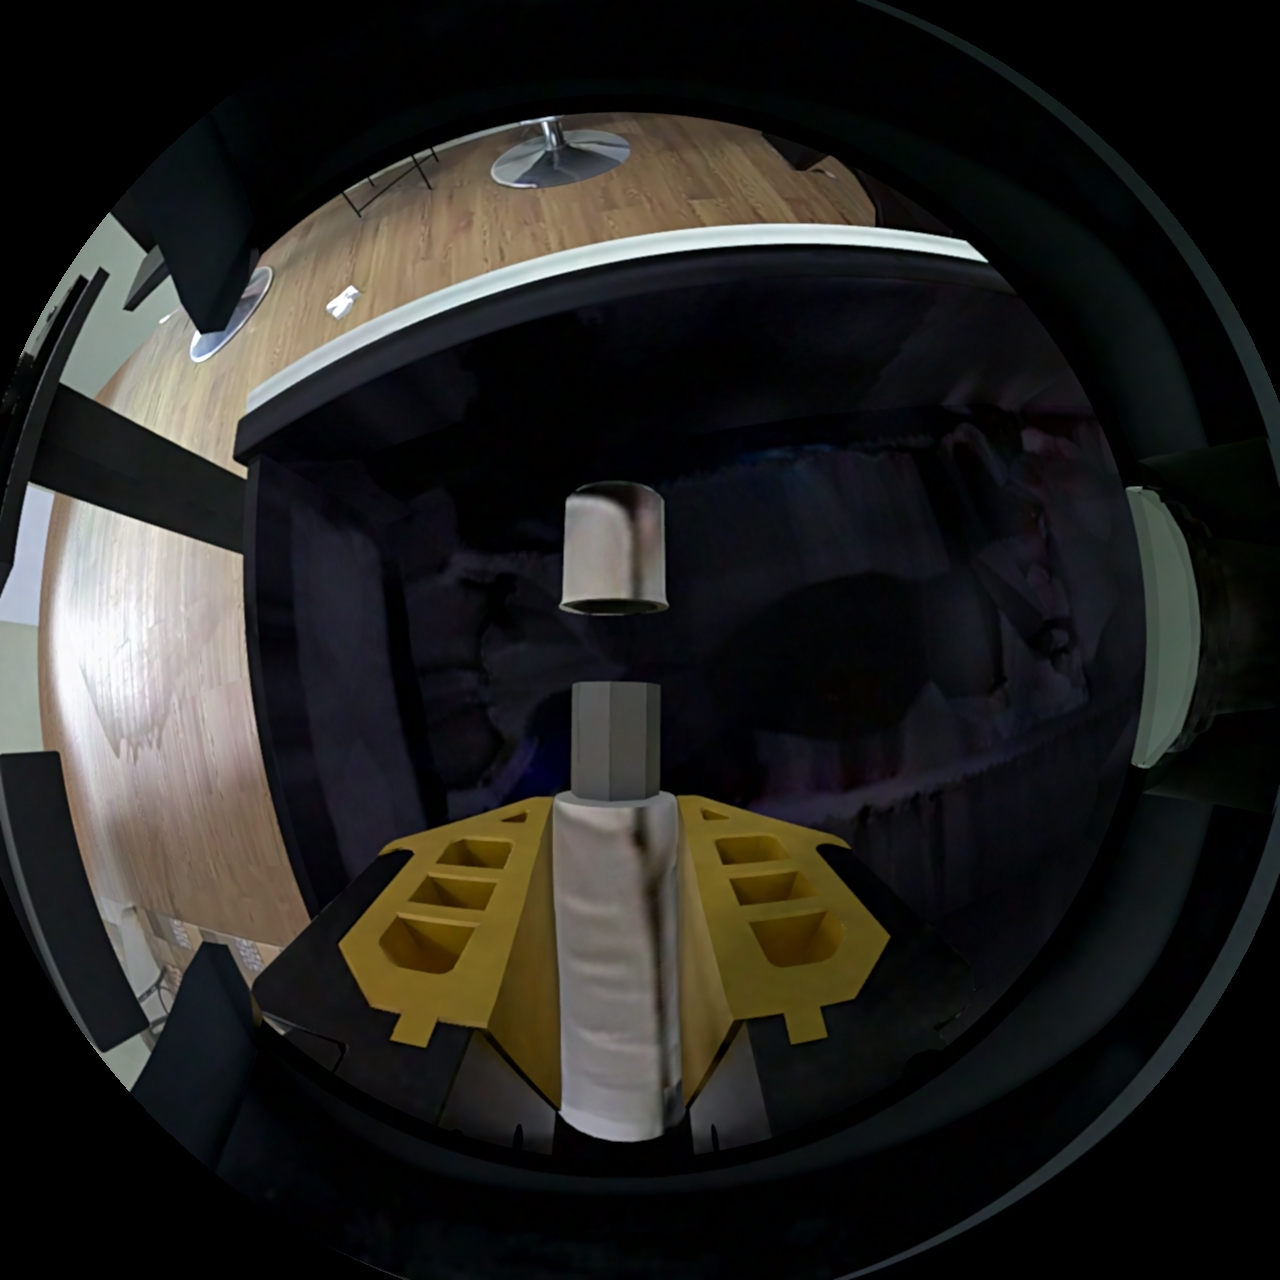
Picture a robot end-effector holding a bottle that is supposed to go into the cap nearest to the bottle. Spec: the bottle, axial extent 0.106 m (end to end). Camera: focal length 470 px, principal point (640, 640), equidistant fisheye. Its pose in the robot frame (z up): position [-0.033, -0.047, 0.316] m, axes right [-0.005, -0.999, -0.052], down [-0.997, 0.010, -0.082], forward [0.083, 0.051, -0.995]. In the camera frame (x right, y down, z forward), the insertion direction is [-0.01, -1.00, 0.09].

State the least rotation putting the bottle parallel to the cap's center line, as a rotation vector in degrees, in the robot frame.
[0, -5, 0]
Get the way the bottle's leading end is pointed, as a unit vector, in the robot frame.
[1.00, 0.00, -0.08]
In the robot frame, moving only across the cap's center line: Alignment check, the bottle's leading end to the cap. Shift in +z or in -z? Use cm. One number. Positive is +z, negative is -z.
-0.7
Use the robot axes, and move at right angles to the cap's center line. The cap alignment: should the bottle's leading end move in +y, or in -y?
+y
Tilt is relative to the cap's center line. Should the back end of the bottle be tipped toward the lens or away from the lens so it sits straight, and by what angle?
Away from the lens, 4°
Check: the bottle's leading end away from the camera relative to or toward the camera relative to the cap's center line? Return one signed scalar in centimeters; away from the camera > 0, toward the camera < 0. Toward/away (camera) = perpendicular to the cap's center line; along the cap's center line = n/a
-0.7
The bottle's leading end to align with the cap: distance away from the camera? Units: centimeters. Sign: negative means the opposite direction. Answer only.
0.7
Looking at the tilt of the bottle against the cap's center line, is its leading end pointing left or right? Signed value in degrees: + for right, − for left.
0
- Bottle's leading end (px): (616, 684)
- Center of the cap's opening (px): (614, 607)
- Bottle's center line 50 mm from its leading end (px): (617, 923)
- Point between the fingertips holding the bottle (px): (616, 810)
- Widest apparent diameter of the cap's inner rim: 86 px
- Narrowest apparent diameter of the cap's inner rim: 14 px
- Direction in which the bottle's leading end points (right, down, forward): [0.00, -0.99, 0.17]
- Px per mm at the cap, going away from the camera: 0.7
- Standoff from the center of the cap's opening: 1.6 cm
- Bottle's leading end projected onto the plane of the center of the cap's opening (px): (615, 602)
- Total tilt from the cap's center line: 5°
